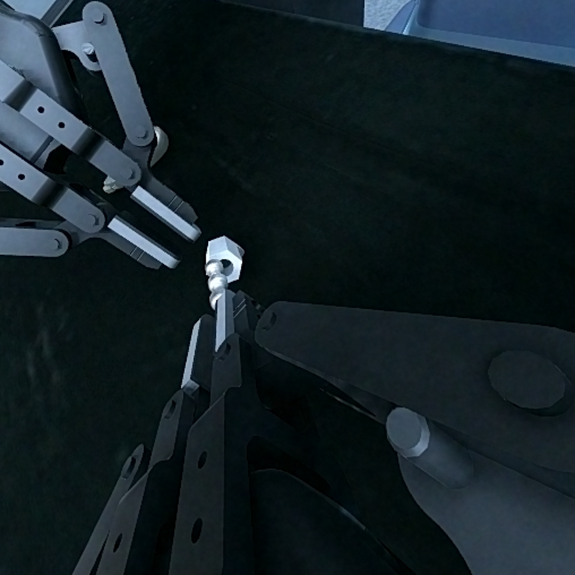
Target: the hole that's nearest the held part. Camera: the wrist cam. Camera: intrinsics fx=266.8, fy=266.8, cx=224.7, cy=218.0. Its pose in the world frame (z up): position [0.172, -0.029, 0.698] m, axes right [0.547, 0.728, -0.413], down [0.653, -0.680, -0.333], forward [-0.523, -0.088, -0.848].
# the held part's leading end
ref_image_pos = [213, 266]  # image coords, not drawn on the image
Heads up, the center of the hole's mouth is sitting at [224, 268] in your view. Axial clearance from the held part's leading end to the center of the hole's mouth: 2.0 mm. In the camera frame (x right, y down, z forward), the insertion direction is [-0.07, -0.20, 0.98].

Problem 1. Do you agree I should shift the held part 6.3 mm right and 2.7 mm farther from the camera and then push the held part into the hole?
Not yet. Tilt the held part's back end 4 degrees left and 9 degrees closer to the camera, pivoting on its leading end. Then make that move, and push it straight in.

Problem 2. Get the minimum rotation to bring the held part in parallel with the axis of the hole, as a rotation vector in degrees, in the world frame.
[-1, -10, 1]

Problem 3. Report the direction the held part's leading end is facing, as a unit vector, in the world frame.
[-0.80, 0.03, -0.60]

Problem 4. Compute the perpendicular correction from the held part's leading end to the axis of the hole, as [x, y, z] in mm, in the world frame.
[4.3, 3.5, -4.1]
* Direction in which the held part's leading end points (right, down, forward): [-0.17, -0.35, 0.92]
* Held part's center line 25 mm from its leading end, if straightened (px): [215, 284]
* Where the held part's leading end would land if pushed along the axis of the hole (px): [213, 265]
